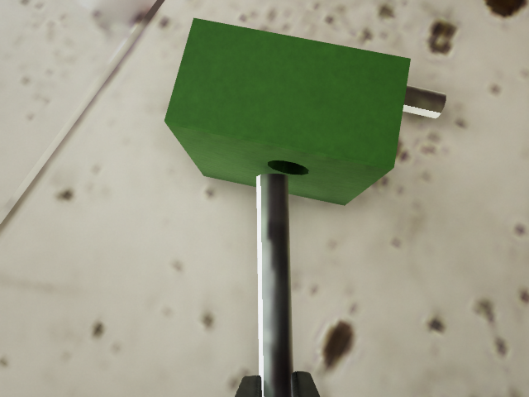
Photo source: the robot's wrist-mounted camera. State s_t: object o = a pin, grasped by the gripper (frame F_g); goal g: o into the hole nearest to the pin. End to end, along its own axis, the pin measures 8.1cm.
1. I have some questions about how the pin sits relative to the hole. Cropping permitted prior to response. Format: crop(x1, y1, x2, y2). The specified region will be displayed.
crop(190, 120, 360, 290)
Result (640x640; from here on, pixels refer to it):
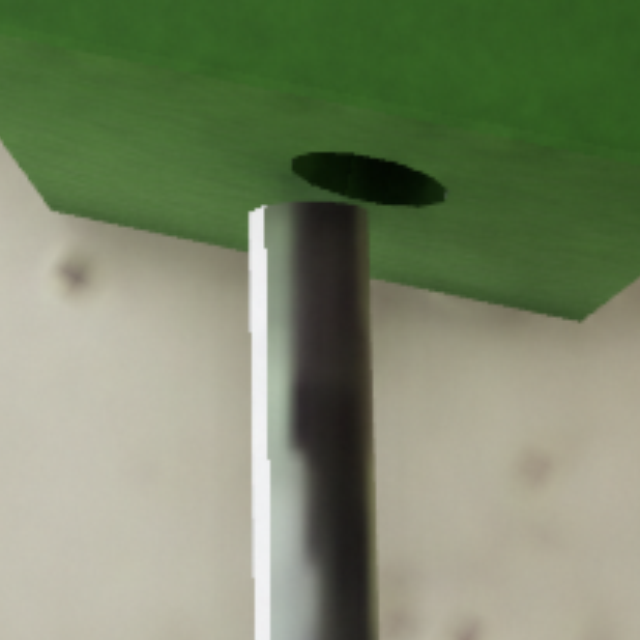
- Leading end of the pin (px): (308, 215)
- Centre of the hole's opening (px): (368, 180)
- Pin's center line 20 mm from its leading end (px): (314, 479)
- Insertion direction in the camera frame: [0.21, -0.96, 0.18]
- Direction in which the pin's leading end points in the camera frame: [-0.02, -0.99, 0.17]
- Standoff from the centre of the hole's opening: 2.3 mm
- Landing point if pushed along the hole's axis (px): (314, 186)
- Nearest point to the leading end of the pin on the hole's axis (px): (362, 210)
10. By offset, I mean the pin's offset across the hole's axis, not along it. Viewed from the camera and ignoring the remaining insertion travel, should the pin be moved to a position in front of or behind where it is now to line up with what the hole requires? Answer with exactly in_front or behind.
in_front
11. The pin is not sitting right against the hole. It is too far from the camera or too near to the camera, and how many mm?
Too far from the camera, by 4.7 mm.
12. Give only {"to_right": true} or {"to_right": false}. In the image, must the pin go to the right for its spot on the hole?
{"to_right": true}
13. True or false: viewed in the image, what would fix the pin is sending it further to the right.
True
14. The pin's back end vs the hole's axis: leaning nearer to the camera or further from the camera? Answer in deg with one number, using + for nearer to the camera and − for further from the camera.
-1
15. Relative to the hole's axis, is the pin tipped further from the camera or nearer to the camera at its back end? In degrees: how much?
1° further
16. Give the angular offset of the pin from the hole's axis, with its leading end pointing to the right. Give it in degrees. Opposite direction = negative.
-13
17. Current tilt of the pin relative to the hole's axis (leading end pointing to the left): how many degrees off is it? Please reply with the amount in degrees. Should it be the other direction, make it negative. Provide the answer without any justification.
13
